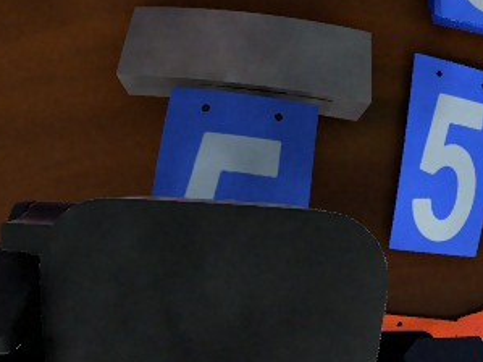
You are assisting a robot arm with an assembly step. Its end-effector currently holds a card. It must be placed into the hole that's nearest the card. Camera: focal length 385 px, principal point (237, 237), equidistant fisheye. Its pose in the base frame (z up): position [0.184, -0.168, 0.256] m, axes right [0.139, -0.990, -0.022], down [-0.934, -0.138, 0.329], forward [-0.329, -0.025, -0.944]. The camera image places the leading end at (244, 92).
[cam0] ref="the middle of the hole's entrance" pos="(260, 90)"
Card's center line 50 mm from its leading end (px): (233, 183)
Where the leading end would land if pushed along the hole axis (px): (245, 86)
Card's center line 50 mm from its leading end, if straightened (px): (232, 184)

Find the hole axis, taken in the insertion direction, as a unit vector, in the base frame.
[0.91, 0.01, -0.40]

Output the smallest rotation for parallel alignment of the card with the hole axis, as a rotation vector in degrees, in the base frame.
[0, -1, -1]

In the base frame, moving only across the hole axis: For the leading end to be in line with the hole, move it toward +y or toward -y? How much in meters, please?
-y, 0.0081 m

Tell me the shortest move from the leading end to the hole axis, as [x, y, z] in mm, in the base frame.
[-1.0, -8.1, -2.4]
